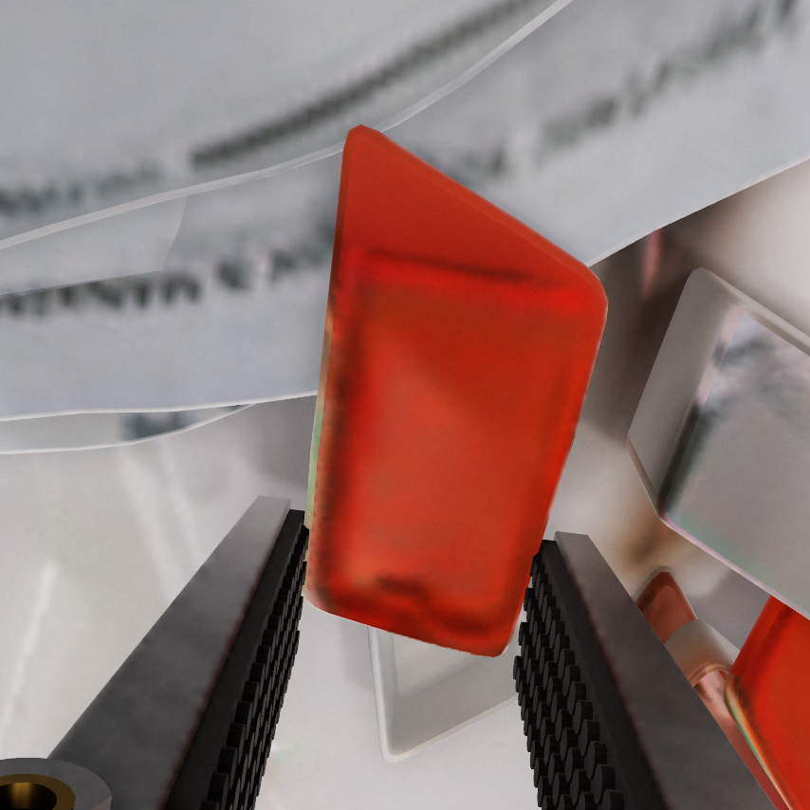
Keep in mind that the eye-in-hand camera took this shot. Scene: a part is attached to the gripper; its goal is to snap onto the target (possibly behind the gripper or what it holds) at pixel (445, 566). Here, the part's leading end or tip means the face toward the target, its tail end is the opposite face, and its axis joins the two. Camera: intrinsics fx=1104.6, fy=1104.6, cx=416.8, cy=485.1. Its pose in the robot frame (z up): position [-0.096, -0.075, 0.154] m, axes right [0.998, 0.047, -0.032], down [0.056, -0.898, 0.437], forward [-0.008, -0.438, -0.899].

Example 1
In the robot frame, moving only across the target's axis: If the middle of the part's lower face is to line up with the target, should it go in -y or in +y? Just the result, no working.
-y
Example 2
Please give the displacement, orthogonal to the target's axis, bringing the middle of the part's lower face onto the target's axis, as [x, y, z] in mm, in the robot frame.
[1.6, -27.8, 0.0]
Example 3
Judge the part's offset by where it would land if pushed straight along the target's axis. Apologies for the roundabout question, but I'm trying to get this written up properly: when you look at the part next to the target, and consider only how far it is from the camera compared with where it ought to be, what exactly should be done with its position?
Move it farther from the camera
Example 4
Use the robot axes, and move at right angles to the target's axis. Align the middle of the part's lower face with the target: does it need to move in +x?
yes
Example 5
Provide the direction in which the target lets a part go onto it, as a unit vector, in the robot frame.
[0.00, 0.00, -1.00]
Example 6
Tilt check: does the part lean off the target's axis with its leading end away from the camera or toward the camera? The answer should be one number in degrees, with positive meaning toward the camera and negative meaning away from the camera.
7
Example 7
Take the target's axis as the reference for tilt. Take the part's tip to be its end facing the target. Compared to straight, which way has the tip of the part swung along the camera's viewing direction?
Toward the camera
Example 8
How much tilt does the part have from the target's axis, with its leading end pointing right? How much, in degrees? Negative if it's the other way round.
0
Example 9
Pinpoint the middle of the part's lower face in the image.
(443, 418)
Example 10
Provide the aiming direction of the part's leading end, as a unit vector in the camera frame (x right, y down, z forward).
[0.03, -0.54, 0.84]
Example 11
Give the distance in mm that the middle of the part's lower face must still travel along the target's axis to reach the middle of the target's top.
12.1 mm
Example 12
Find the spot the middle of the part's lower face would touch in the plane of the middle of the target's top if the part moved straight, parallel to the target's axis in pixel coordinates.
(444, 383)
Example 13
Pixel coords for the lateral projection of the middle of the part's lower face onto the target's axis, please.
(444, 612)
